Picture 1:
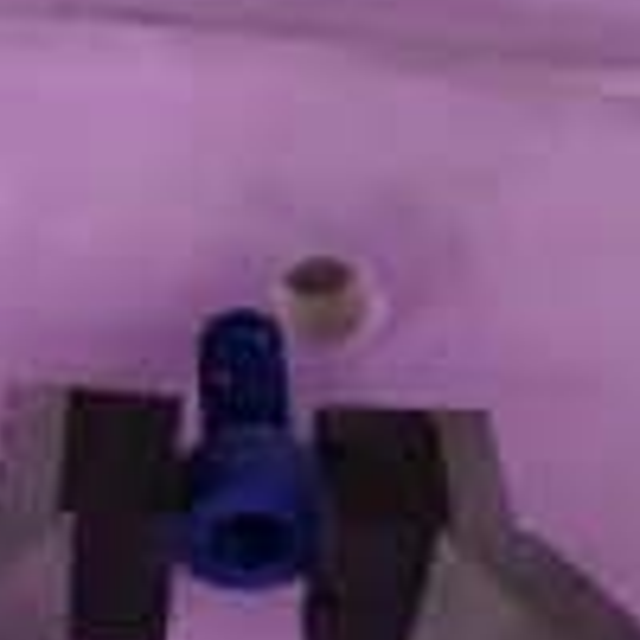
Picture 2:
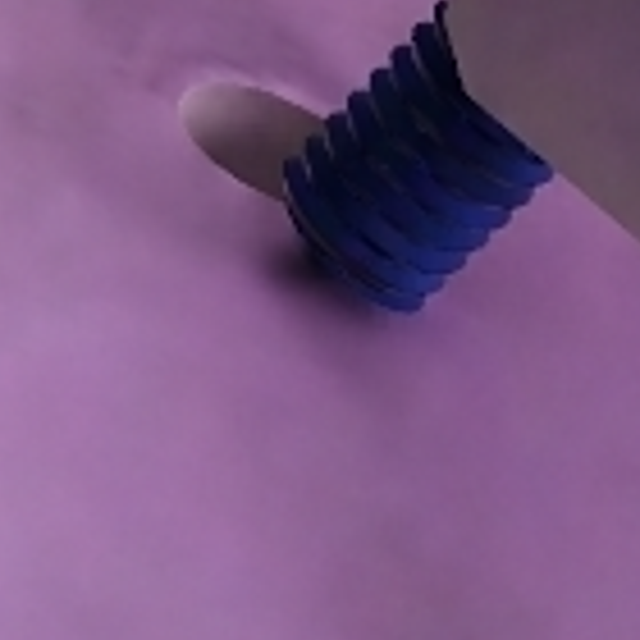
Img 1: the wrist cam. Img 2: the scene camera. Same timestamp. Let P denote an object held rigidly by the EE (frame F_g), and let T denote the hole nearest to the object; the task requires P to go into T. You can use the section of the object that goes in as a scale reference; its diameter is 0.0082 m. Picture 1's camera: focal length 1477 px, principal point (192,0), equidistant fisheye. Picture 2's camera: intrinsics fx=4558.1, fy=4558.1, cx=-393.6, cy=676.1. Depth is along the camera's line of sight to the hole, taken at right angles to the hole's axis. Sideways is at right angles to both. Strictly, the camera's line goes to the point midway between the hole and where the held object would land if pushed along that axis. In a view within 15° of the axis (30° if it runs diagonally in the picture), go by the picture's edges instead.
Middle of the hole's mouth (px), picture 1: (324,301)
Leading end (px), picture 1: (240,339)
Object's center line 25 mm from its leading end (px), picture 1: (246,521)
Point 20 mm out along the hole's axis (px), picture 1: (338,383)
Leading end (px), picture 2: (348,238)
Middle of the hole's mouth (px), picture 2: (279,145)
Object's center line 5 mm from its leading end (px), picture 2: (432,156)
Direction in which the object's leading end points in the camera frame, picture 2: [-0.58, 0.61, 0.54]
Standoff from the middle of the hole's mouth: 1.3 mm
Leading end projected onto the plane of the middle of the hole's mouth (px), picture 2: (334,264)
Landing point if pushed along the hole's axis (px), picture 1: (240,333)
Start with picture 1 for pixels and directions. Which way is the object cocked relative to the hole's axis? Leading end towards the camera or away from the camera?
Towards
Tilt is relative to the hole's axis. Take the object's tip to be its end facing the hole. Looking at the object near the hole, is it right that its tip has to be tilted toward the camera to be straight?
No
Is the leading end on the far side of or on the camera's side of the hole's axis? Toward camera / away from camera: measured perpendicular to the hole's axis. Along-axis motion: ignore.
Far side
